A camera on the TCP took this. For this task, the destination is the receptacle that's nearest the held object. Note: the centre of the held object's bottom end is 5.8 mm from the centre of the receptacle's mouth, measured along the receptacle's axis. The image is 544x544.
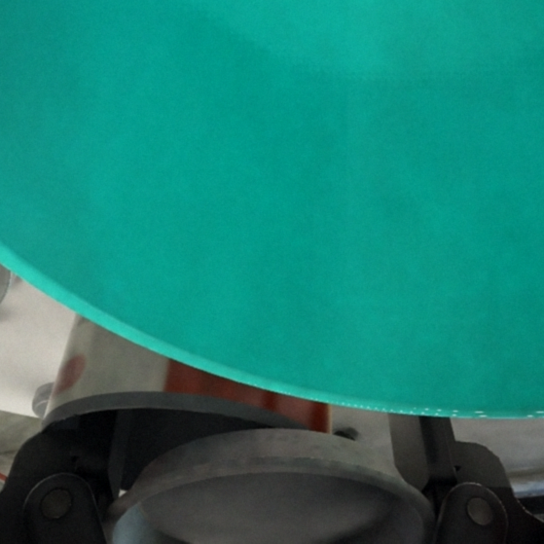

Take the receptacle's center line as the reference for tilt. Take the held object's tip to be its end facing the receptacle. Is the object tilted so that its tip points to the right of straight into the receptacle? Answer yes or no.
no

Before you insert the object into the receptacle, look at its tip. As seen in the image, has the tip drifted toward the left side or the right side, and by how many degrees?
The left side, 4 degrees

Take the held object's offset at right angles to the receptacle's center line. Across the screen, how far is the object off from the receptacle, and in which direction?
18.3 mm to the right

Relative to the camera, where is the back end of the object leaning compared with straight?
Toward the camera

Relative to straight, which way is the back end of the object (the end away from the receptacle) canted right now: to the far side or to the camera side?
Camera side
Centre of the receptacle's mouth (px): [186, 463]
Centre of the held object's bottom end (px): [269, 497]
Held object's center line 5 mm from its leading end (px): [269, 522]
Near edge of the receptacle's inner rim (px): [182, 409]
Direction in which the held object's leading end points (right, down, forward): [-0.03, -0.66, 0.75]
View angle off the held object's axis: 66°
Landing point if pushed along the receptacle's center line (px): [270, 468]
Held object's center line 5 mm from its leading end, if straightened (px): [267, 523]
